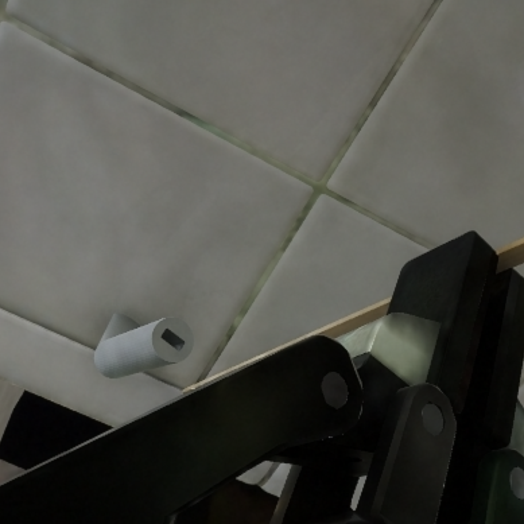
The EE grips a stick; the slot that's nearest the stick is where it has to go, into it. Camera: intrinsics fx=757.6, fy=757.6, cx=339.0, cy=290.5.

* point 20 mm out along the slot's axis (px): (202, 330)
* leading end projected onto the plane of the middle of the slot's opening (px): (185, 394)
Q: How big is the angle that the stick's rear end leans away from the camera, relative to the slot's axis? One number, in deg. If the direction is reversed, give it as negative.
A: 3
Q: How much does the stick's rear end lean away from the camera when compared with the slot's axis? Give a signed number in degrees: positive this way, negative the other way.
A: 3
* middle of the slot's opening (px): (173, 339)
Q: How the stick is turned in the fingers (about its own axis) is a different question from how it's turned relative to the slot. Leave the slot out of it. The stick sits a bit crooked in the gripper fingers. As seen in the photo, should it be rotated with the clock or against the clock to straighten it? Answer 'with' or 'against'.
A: with
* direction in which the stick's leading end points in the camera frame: [-0.62, 0.30, 0.72]
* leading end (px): (190, 394)
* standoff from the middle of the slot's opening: 3.3 mm
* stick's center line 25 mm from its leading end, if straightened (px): (229, 386)
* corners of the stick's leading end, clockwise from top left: (183, 388), (198, 394), (197, 399), (182, 393)
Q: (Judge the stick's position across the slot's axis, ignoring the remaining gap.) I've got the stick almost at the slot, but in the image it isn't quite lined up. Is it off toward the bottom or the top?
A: bottom
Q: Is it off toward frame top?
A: No
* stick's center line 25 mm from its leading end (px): (230, 376)
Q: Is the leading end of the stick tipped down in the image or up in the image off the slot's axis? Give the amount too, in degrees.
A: 6 degrees down
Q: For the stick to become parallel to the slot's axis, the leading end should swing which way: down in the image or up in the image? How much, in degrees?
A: 6 degrees up
